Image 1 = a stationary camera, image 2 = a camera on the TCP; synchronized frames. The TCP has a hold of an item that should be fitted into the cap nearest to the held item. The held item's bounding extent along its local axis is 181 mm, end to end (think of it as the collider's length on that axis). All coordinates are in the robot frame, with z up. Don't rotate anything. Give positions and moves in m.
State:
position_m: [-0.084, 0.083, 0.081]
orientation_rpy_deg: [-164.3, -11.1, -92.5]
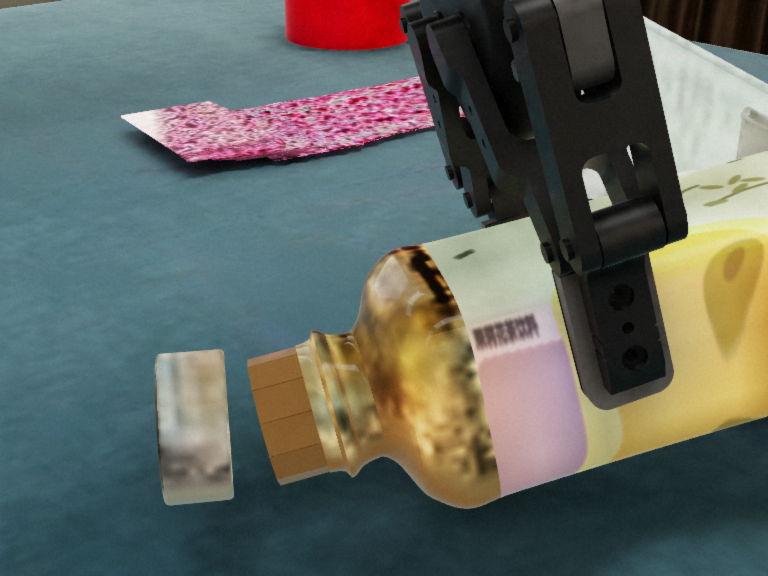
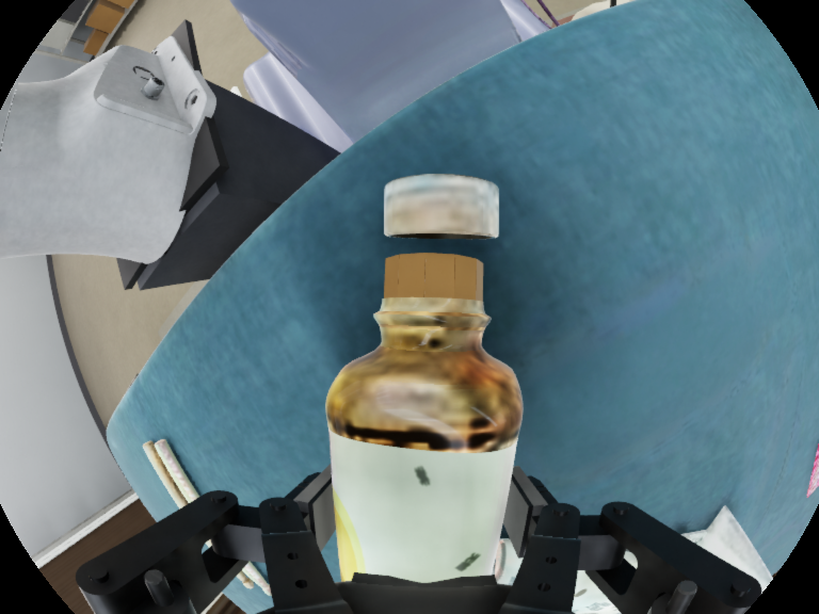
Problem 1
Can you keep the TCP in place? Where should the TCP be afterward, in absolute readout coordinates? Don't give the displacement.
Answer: [-0.084, 0.083, 0.081]
